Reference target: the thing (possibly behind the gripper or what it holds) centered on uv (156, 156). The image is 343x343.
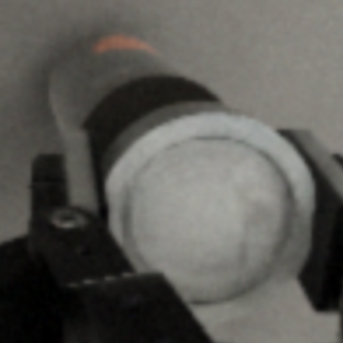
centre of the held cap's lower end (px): (193, 203)
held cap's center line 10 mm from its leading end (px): (203, 218)
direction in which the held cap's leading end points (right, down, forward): [0.02, -0.27, 0.96]
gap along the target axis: 38.1 mm
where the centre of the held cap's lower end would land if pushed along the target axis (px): (154, 151)

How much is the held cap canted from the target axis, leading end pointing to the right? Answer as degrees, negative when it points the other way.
+3
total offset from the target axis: 1.6 mm
